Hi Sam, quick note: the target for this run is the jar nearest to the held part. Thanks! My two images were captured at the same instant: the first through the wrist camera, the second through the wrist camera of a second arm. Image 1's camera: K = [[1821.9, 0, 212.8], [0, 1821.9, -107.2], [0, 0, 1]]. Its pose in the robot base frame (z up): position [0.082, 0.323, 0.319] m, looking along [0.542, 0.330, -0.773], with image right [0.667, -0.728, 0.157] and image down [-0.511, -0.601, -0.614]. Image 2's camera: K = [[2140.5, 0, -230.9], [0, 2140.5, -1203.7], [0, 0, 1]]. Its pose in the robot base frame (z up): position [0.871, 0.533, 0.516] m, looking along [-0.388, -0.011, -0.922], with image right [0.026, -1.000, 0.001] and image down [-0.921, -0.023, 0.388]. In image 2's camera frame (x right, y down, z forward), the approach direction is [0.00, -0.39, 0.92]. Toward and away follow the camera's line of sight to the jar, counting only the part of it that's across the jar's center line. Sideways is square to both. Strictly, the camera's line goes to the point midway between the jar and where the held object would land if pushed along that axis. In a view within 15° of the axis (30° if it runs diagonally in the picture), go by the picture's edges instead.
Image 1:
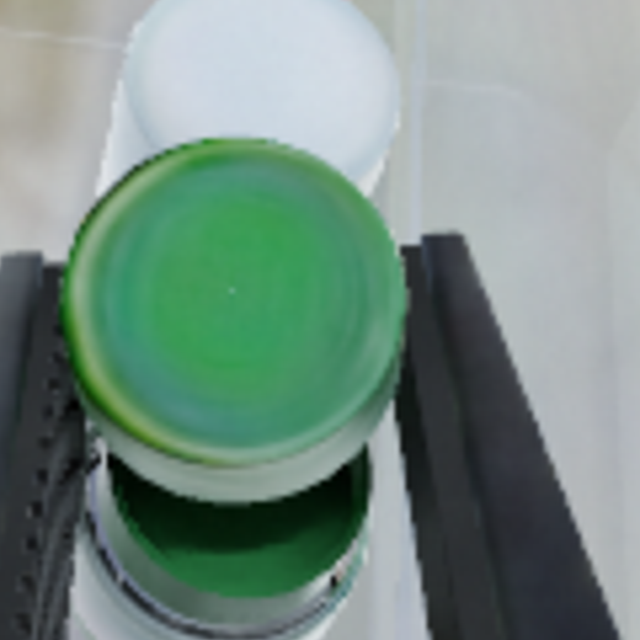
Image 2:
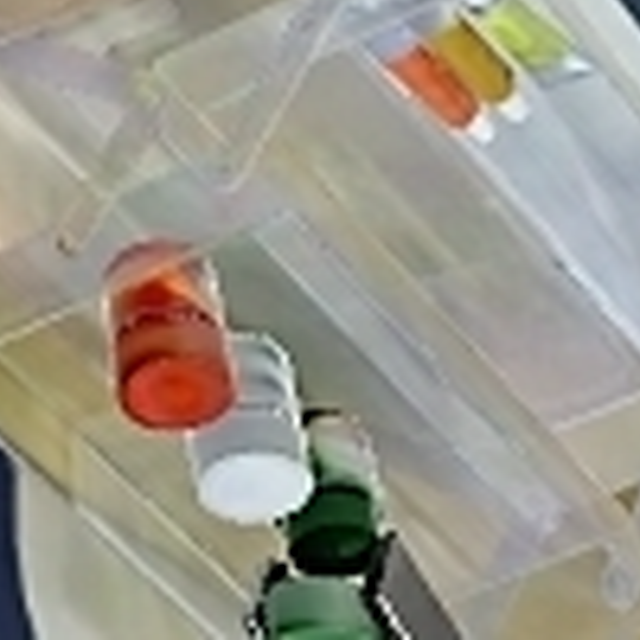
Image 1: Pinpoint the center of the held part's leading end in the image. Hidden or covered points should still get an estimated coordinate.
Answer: (236, 333)
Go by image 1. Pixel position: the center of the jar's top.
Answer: (240, 461)
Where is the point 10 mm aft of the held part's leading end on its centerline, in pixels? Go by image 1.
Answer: (232, 297)
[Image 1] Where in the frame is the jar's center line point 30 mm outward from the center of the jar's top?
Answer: (296, 338)
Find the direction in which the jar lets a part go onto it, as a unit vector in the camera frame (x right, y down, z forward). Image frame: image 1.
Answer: [-0.16, 0.61, 0.77]
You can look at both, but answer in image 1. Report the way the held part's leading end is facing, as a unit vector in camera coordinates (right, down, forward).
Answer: [0.05, 0.55, 0.83]
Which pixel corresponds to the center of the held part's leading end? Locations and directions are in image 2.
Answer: (324, 598)
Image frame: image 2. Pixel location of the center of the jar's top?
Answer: (336, 552)
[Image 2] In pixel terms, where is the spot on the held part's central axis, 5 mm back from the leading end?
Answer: (326, 620)
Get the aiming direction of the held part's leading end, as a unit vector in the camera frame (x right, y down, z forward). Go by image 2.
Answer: [0.10, -0.56, 0.82]
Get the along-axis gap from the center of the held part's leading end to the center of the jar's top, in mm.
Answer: 13.7
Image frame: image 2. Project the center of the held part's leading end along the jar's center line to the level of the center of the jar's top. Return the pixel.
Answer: (313, 544)
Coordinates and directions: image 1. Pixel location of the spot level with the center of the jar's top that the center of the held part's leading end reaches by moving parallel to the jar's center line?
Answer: (214, 388)
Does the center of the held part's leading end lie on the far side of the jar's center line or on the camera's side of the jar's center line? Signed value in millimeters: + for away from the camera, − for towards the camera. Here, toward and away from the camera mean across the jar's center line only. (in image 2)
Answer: -5.5
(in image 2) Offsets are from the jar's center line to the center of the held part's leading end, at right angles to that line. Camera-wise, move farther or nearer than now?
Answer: Farther
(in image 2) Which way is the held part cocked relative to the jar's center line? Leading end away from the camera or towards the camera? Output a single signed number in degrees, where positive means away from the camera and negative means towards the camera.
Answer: -10
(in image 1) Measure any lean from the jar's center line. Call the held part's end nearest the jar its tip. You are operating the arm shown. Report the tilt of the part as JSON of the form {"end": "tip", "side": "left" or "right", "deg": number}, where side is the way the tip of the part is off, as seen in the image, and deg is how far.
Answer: {"end": "tip", "side": "right", "deg": 9}
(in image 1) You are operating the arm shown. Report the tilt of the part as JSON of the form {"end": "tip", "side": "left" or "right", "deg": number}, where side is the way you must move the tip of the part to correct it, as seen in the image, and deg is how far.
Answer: {"end": "tip", "side": "left", "deg": 9}
